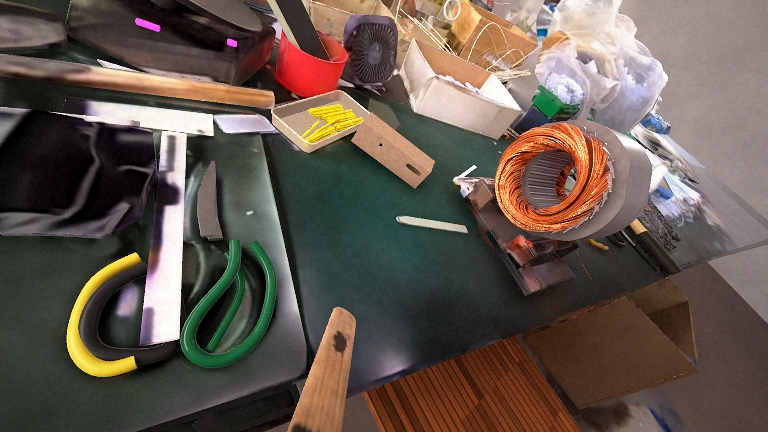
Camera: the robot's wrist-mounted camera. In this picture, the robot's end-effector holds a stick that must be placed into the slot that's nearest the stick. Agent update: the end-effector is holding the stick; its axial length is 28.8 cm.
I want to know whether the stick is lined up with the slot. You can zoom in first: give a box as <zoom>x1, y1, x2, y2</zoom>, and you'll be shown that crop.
<zoom>190, 110, 510, 430</zoom>
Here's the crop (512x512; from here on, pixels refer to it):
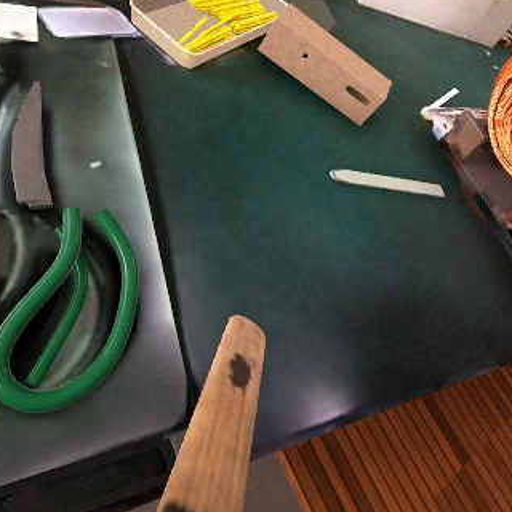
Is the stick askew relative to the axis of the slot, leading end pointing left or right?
Left
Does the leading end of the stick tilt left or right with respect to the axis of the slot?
Left
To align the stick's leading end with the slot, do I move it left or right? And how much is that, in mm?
Right, 1.7 mm
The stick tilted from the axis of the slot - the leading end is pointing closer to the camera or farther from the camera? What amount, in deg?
Farther, 28°
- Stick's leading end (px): x=249, y=321
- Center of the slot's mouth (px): x=357, y=95
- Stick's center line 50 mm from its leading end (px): x=231, y=390
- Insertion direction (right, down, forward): [0.31, -0.62, 0.72]
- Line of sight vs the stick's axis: 35°
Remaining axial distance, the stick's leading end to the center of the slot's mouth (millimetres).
Hard to tell from this far: probably 224 to 268 mm. A closer look would settle it.
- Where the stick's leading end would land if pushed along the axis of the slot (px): x=356, y=93
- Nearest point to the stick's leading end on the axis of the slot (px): x=252, y=324
